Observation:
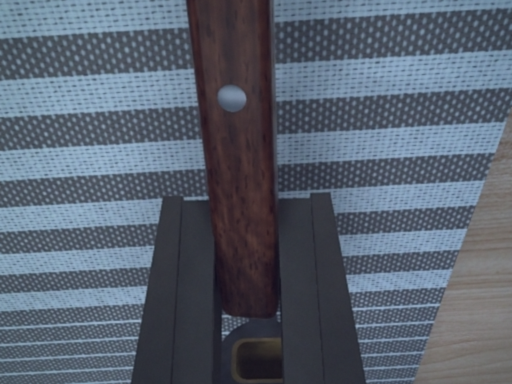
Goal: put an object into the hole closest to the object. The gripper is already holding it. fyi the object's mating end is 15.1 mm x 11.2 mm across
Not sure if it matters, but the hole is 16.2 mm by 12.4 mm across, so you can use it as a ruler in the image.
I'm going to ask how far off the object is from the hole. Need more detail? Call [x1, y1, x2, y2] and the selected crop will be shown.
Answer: [100, 84, 400, 384]
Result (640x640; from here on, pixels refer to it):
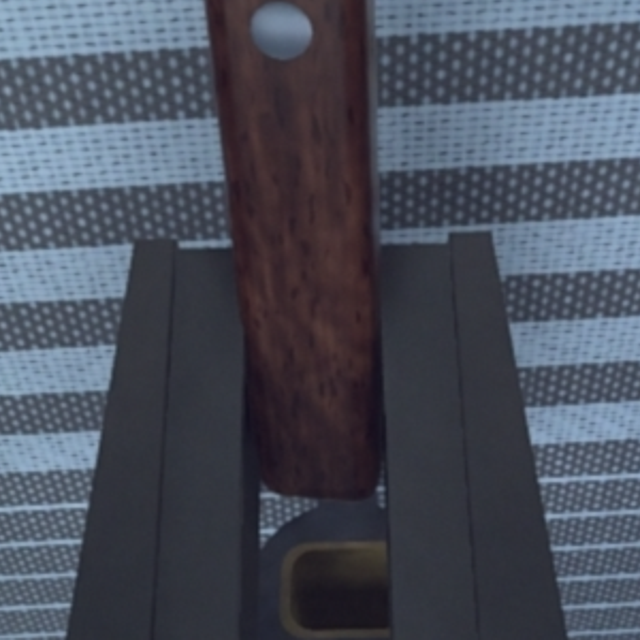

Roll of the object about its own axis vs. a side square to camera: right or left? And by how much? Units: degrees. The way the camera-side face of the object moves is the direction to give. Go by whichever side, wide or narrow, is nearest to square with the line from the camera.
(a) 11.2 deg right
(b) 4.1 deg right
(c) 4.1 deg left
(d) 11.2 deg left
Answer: d

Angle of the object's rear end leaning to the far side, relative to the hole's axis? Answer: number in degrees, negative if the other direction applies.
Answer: 4.8

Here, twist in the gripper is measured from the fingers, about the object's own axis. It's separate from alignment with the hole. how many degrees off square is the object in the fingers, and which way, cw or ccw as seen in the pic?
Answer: 7.6° cw

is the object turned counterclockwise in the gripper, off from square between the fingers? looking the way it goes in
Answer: no

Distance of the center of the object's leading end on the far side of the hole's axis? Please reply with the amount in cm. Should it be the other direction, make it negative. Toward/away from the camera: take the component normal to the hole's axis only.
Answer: 0.0

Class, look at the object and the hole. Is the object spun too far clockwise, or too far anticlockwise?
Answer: clockwise
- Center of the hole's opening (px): (348, 588)
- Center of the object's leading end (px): (323, 477)
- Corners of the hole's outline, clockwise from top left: (291, 550), (403, 547), (408, 628), (289, 631)
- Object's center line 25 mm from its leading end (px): (313, 326)
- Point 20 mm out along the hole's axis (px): (342, 506)
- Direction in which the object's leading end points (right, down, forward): [0.04, 0.81, 0.59]
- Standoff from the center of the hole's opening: 2.6 cm
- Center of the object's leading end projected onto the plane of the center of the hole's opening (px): (332, 587)
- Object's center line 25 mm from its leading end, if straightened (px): (312, 340)
